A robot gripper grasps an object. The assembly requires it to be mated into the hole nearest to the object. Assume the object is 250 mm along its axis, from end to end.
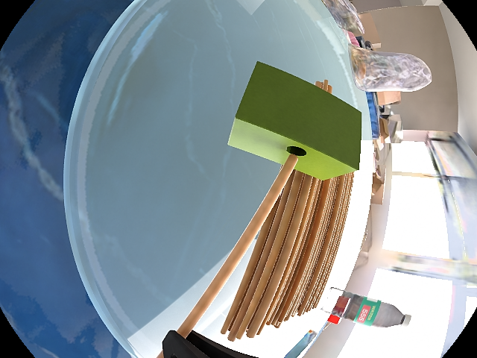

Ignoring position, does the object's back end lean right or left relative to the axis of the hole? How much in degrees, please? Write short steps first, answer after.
Leading end at (294, 155)
50 mm back along its center line: (244, 242)
If it were straight, that would be at (267, 252)
The difference has a component of 24.9 px left
At about 2.08 px/mm, that's 24.9 / 2.08 = 12.0 mm
Its back end leans asin(12.0 / 50) = 14° that way, so its leading end points right
Answer: left, 14 degrees
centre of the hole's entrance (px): (296, 151)
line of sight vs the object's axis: 68 degrees
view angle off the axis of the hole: 66 degrees
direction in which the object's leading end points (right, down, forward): [0.52, -0.85, 0.13]
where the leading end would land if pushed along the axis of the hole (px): (295, 151)
